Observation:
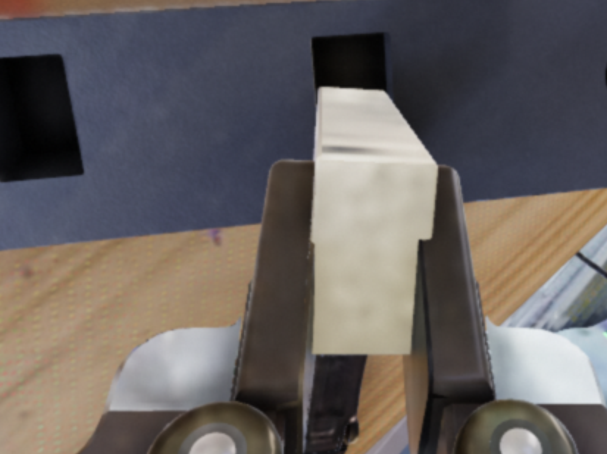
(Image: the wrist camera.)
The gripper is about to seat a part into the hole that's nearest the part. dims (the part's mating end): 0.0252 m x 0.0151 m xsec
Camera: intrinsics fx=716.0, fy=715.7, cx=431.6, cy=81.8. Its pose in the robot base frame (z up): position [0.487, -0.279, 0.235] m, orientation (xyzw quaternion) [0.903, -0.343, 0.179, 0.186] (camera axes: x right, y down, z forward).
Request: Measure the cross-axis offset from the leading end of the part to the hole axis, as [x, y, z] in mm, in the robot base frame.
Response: [7.5, 6.9, 1.1]
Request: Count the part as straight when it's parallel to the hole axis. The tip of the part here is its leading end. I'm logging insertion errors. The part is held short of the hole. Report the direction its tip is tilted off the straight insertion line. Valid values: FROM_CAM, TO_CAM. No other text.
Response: FROM_CAM
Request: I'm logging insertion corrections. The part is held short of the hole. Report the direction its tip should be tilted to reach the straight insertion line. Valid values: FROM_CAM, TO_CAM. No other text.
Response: TO_CAM
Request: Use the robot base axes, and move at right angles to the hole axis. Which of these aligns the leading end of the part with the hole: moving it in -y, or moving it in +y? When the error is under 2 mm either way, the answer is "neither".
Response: +y
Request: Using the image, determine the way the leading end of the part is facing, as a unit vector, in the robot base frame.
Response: [0.16, -0.28, -0.95]
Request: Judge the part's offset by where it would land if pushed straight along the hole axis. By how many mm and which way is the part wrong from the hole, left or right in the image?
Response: 3 mm left
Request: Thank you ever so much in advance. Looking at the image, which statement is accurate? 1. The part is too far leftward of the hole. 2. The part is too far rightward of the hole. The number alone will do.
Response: 1
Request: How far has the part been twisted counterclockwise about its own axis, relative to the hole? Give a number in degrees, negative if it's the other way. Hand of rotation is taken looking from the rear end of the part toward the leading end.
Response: -8
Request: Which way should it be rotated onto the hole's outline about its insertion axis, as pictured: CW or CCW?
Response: CCW
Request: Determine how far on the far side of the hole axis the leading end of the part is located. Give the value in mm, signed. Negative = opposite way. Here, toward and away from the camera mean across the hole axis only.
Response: 10
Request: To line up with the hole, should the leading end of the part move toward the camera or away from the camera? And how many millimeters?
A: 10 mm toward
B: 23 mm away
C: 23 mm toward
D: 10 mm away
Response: A
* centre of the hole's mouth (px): (354, 93)
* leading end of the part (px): (348, 143)
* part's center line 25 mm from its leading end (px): (353, 169)
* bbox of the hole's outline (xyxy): [310, 31, 395, 153]
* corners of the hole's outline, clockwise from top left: (310, 37), (390, 31), (395, 146), (319, 153)
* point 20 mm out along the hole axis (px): (360, 123)
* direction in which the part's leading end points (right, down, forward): [-0.16, -0.12, 0.98]
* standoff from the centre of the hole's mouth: 5 mm
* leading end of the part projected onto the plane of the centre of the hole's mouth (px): (347, 135)
